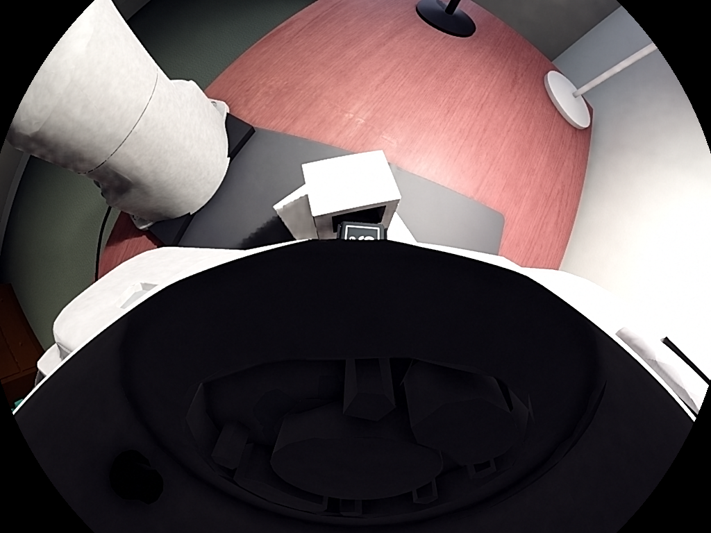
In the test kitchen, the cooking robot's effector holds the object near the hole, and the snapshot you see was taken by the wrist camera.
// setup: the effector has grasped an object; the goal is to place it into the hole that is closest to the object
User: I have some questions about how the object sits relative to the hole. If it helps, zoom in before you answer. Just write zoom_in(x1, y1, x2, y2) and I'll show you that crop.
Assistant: zoom_in(290, 170, 400, 280)
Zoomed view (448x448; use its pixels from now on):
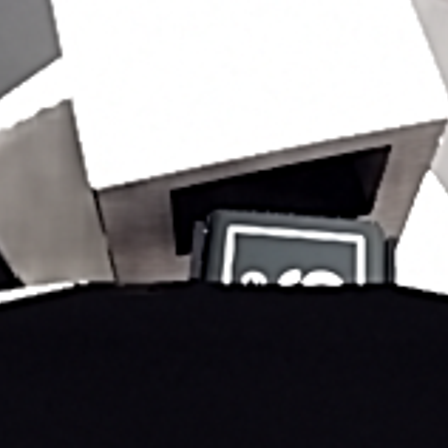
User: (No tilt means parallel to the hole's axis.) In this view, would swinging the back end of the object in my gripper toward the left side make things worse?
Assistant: Yes
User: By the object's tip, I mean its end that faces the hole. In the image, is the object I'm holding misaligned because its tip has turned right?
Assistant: Yes
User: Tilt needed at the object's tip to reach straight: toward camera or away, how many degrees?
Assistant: Toward, 17°
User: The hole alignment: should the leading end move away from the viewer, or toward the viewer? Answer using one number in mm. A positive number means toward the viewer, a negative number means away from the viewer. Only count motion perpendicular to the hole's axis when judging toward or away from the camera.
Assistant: +0.1
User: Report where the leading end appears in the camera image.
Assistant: x=292, y=246
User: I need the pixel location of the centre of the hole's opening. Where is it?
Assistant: x=278, y=202
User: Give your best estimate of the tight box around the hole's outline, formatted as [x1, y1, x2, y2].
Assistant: [169, 143, 392, 257]
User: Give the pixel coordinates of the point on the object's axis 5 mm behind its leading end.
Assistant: x=291, y=273
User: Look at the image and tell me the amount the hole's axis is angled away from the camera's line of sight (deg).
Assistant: 65°
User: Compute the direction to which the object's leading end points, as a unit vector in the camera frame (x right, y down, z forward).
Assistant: [0.05, -0.87, 0.50]
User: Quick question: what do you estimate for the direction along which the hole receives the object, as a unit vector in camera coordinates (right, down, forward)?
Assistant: [-0.25, -0.93, 0.25]
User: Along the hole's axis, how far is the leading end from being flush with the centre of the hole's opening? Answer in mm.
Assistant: 7.7 mm
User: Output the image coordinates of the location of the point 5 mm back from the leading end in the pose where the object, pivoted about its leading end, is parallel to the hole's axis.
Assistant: x=301, y=276
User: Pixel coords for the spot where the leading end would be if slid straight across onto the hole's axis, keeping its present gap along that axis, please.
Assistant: x=291, y=247
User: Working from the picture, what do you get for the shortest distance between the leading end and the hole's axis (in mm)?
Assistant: 0.2 mm
